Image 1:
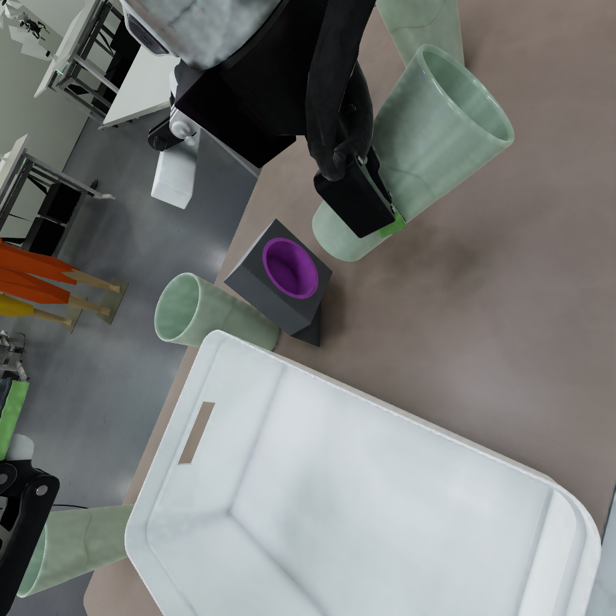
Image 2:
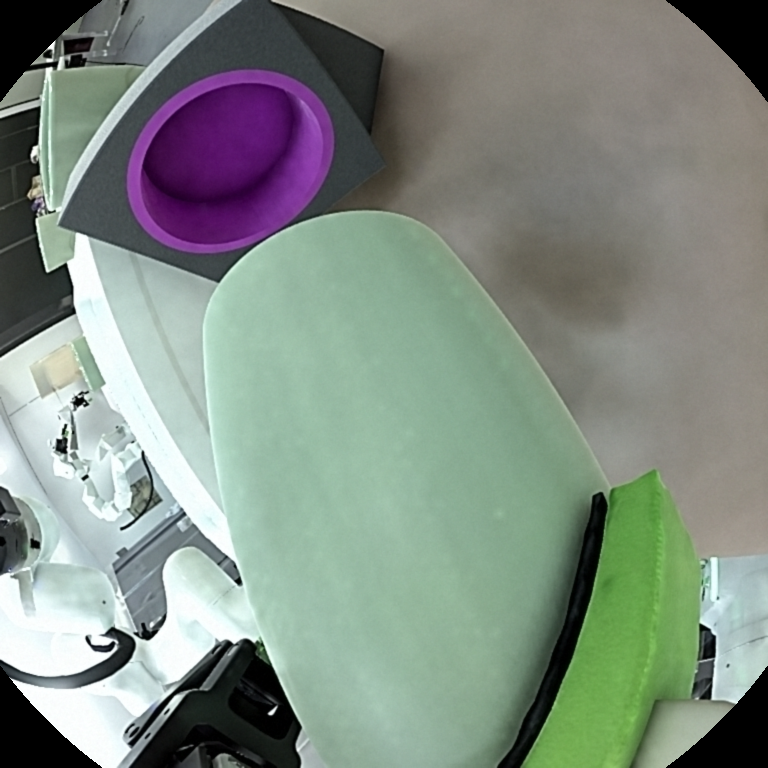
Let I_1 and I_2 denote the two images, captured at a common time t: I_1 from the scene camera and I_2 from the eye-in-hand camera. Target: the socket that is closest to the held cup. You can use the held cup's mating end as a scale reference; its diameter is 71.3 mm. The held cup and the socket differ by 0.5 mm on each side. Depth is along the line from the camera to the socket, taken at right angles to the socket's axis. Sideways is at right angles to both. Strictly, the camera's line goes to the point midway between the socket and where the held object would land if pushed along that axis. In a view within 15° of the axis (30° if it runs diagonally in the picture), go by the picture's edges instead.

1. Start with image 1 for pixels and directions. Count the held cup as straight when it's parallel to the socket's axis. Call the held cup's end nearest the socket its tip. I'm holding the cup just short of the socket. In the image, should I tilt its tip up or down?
Up
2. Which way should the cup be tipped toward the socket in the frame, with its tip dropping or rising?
rising
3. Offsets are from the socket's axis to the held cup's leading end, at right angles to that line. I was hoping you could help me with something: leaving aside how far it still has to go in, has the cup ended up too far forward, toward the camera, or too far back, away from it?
back
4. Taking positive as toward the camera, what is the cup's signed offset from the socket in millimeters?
-4.6 mm
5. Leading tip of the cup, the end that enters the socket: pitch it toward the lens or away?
Toward the lens
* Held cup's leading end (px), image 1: (338, 235)
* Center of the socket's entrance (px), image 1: (292, 267)
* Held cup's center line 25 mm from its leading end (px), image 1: (352, 220)
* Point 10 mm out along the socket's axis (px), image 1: (297, 263)
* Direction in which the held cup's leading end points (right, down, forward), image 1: [-0.48, 0.42, 0.77]
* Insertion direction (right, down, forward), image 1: [-0.62, 0.39, 0.68]
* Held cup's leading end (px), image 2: (332, 313)
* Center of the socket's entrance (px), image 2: (235, 172)
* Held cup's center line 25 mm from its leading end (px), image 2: (367, 398)
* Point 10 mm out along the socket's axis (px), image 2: (241, 184)
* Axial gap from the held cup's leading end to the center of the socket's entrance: 74.7 mm
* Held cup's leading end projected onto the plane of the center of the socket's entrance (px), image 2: (250, 172)
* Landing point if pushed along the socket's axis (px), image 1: (296, 268)
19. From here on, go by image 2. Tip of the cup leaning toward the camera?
No
